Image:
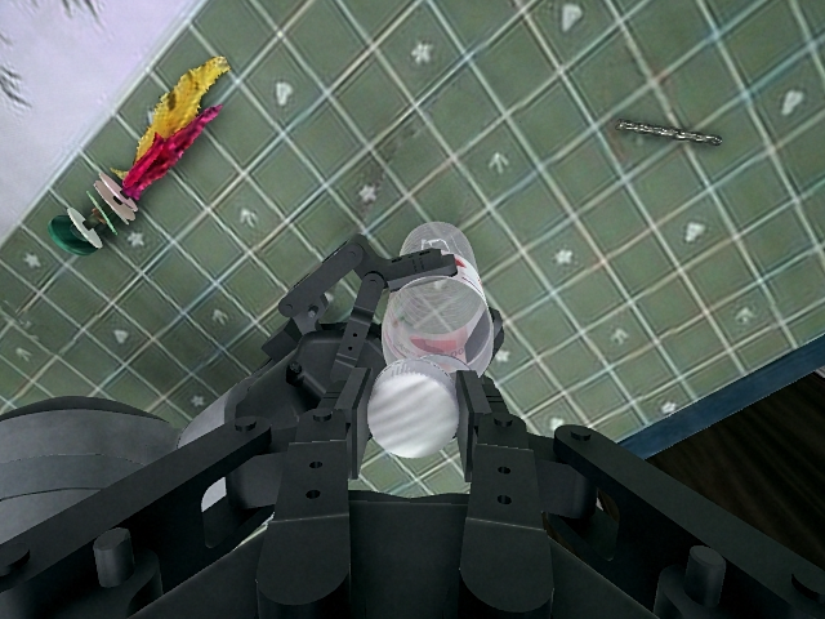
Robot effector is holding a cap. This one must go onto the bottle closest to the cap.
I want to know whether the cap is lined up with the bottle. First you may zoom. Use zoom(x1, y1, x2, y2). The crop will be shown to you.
zoom(310, 260, 530, 480)
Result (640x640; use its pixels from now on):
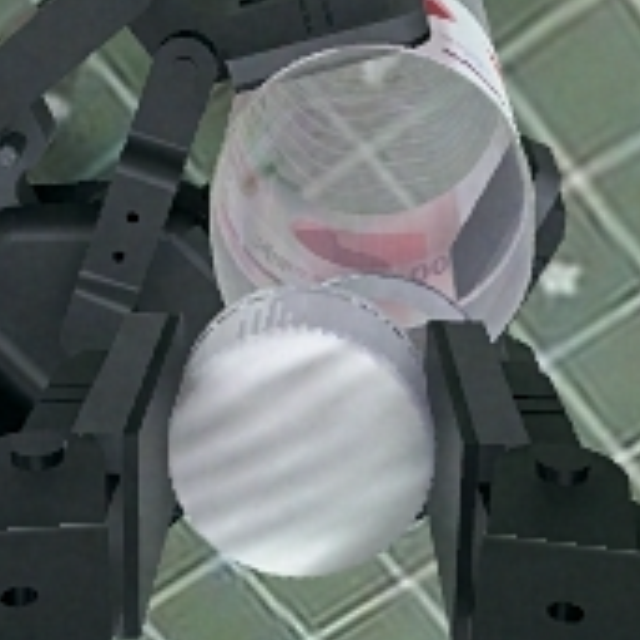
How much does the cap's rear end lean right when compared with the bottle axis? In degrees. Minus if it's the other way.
1
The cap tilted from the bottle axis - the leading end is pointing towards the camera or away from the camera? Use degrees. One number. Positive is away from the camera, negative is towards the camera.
12
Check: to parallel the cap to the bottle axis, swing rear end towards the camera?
No
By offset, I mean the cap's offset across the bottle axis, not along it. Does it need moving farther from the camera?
Yes.
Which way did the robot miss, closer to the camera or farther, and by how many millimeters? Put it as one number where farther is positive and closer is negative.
-11 mm
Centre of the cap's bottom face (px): [303, 401]
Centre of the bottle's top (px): [372, 376]
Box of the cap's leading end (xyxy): [181, 282, 427, 515]
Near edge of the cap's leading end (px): [305, 282]
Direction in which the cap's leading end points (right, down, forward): [0.03, -0.20, 0.98]
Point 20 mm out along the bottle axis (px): [374, 463]
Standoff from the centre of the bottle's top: 23 mm
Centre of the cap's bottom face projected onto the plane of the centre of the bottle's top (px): [310, 308]
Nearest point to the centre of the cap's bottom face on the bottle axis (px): [374, 475]
